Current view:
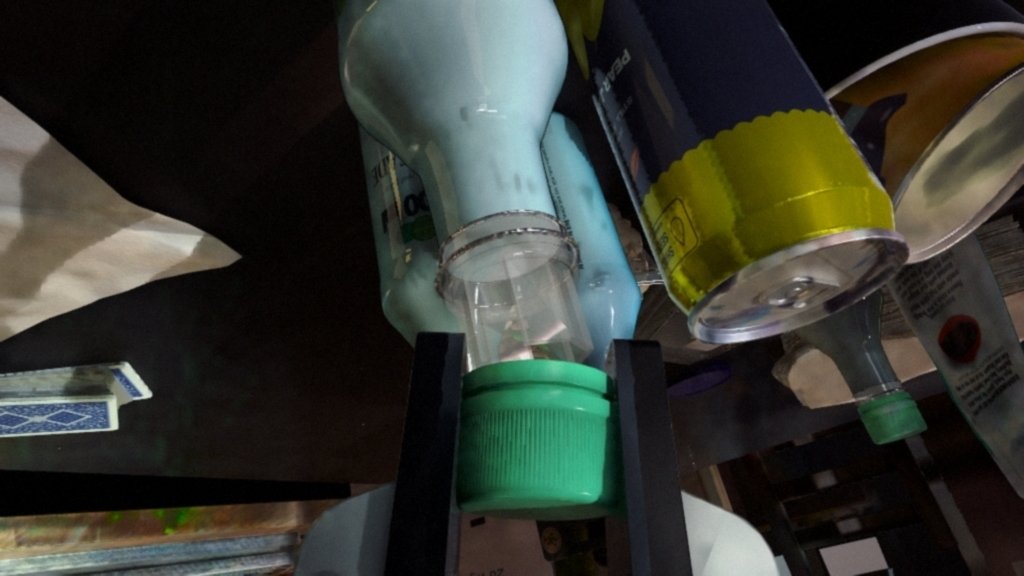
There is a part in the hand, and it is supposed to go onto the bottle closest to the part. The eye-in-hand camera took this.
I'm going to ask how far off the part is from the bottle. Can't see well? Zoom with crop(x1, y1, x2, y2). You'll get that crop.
crop(400, 300, 650, 550)
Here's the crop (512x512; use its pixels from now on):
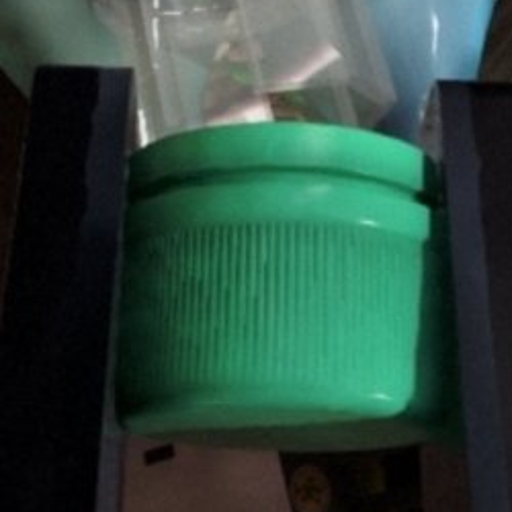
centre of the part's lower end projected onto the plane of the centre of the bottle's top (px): [269, 132]
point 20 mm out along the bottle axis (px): [335, 385]

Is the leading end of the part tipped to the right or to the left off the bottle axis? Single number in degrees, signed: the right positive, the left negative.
+14.2
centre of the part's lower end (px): [281, 176]

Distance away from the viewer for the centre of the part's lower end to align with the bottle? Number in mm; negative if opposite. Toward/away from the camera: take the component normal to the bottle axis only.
0

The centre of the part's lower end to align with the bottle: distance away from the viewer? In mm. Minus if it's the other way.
0
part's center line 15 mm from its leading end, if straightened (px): [330, 368]
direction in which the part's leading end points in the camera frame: [0.03, -0.89, 0.46]
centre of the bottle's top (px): [270, 132]
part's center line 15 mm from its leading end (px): [279, 373]
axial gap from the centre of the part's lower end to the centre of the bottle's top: 4 mm
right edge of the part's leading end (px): [441, 174]
